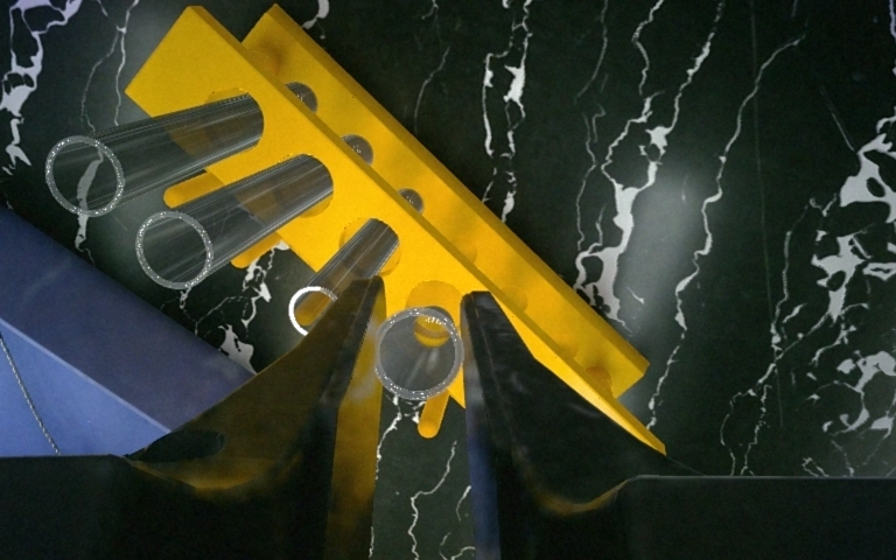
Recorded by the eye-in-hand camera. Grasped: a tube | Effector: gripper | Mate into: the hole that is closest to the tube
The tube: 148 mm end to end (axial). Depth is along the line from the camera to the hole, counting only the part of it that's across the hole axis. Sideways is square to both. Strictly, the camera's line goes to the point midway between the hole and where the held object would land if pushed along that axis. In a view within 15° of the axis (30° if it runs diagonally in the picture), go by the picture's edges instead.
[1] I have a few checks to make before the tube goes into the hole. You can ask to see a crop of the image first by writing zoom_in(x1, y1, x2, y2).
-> zoom_in(370, 230, 570, 430)
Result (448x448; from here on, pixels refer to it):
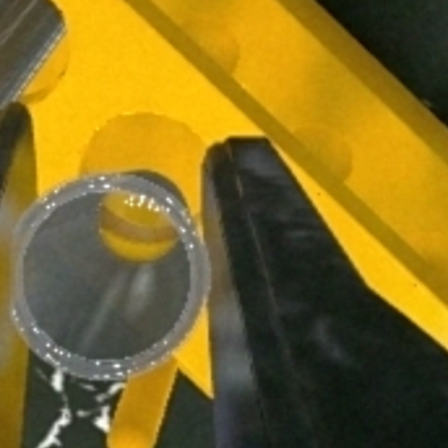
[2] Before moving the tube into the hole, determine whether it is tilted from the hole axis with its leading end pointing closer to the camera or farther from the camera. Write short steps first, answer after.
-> If it were straight, the tube would be seen about 22° from end-on
It's seen about 2° from end-on
Its tail end leans 22 - 2 = 20° closer to the camera, so its leading end points farther from the camera
So: Farther
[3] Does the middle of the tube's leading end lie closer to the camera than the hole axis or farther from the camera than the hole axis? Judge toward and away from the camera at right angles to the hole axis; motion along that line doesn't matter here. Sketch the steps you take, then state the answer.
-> Leading end at (141, 217), hole at (146, 179)
Gap along the axis ≈ 3.5 mm
Pushed straight in, it lands at (144, 209)
Its miss has a component of 28.8 px farther from the camera
Scale that way ≈ 5.82 px/mm
Offset = 28.8 / 5.82 = 4.9 mm
So: Farther
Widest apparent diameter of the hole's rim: 138 px
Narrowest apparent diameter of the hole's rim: 129 px
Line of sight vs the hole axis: 21°
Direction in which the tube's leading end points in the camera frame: [0.00, 0.03, 1.00]
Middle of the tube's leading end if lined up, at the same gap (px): (143, 186)
